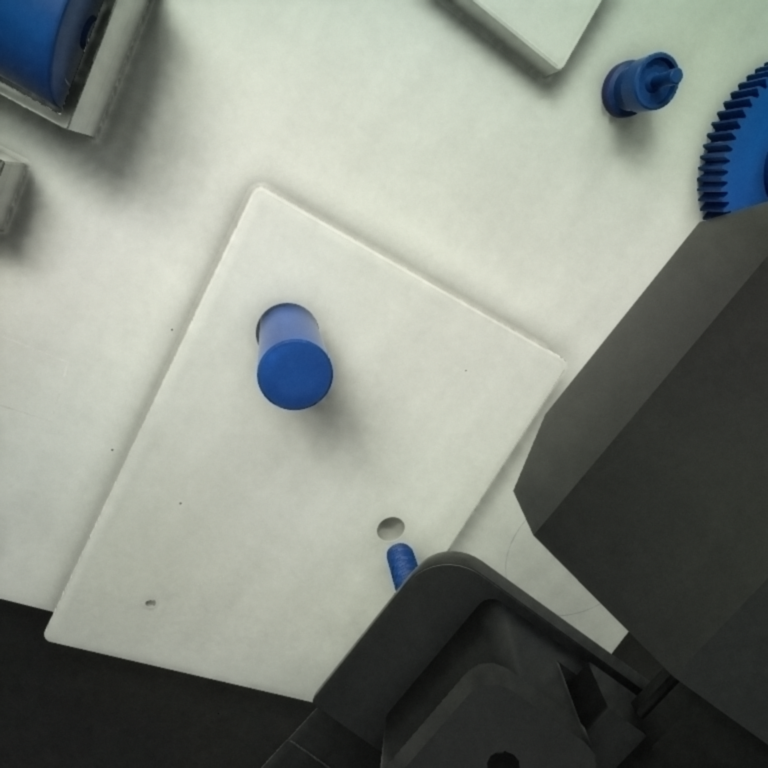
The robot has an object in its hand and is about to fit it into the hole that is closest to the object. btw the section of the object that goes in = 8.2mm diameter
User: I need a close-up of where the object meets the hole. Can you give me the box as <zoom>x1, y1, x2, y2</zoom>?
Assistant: <zoom>350, 480, 460, 590</zoom>
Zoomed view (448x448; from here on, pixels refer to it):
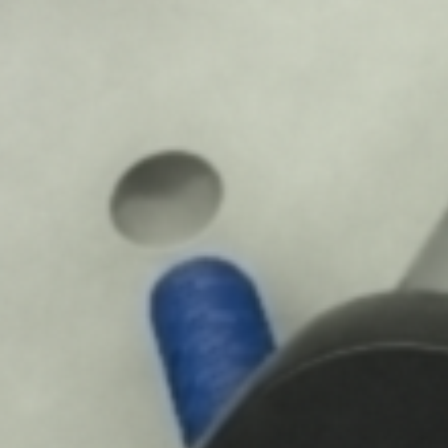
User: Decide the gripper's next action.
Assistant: It's lined up and straight, so guide it straight in.
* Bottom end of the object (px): [202, 301]
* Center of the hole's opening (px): [167, 202]
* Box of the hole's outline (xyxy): [112, 153, 221, 249]
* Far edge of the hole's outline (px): [182, 245]
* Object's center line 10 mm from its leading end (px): [231, 388]
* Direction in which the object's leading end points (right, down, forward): [-0.18, -0.32, 0.93]
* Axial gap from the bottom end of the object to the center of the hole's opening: 12.0 mm
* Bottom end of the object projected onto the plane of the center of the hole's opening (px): [168, 206]
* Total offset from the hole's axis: 0.5 mm
